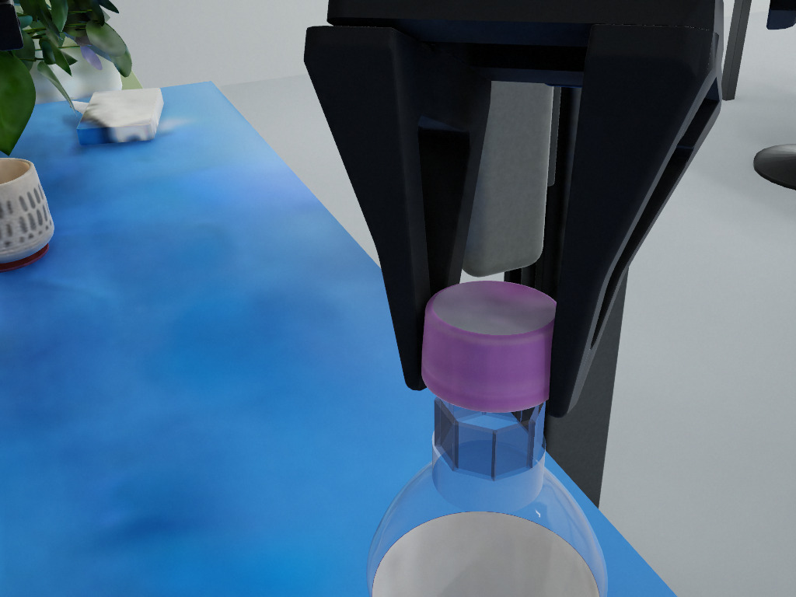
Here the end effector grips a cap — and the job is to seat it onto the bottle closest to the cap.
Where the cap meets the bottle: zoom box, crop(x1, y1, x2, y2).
crop(400, 250, 630, 480)
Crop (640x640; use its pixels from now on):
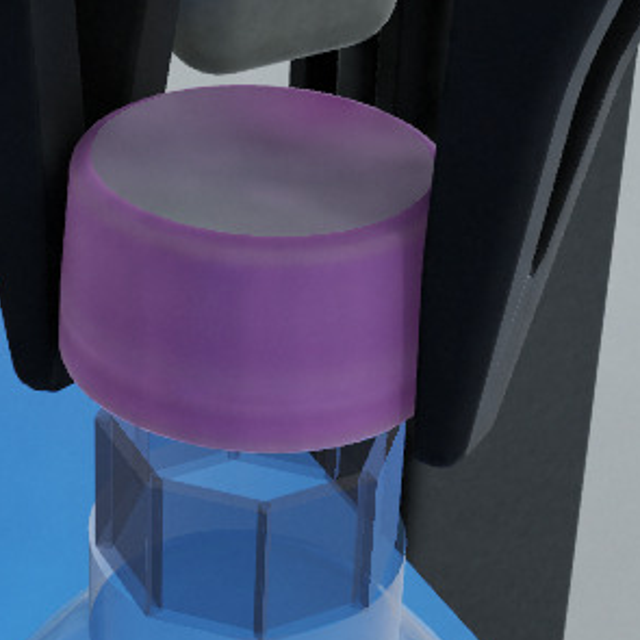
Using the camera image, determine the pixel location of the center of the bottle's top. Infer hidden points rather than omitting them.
(250, 414)
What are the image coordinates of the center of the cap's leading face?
(250, 350)
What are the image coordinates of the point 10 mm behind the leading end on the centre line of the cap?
(256, 238)
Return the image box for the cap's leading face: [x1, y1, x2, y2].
[59, 259, 443, 455]
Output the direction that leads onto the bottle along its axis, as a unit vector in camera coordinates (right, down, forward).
[0.03, 0.87, 0.50]
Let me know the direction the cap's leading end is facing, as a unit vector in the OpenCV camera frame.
[0.00, 0.90, 0.43]
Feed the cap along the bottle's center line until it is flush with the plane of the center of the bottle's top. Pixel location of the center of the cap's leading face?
(248, 411)
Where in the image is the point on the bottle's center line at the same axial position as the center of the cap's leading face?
(252, 353)
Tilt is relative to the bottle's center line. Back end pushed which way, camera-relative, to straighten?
Toward the camera.
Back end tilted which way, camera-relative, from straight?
Away from the camera.
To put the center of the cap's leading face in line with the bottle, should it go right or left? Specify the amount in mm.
0.2 mm right
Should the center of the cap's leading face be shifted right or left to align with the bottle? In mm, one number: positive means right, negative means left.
0.2
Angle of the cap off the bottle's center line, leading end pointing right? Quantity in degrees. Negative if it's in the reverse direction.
-1.2
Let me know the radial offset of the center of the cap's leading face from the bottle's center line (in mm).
0.4
